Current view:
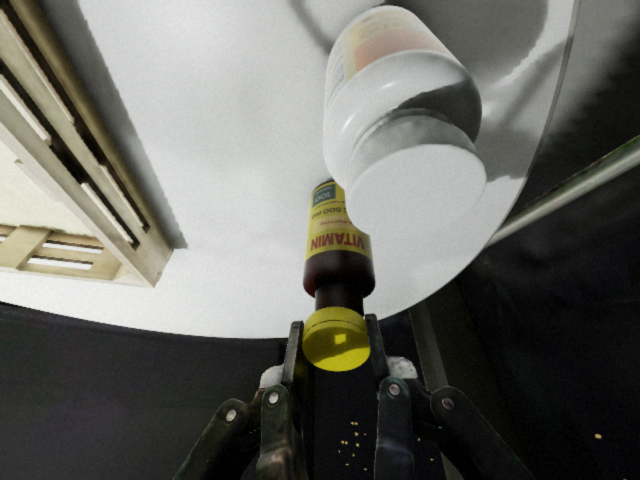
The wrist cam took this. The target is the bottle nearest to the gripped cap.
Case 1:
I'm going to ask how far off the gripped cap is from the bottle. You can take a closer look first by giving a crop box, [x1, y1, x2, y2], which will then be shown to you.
[280, 270, 390, 380]
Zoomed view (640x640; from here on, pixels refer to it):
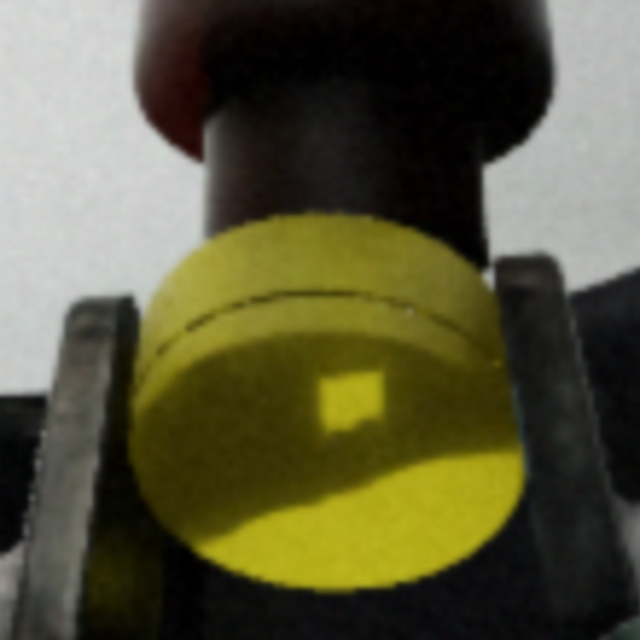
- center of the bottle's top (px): (343, 264)
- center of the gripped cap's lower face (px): (325, 350)
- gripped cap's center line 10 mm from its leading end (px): (326, 432)
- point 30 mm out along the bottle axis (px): (347, 572)
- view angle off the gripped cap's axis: 49°
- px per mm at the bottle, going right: 9.0
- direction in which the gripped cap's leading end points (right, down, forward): [0.06, -0.47, 0.88]
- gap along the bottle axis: 9 mm
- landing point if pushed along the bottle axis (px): (325, 265)
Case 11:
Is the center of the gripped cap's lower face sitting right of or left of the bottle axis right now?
left
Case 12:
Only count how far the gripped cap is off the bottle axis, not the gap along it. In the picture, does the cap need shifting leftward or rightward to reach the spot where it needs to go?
It needs shifting rightward.
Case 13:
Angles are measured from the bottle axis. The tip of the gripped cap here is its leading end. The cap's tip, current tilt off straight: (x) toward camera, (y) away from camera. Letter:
y
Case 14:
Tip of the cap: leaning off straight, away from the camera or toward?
Away
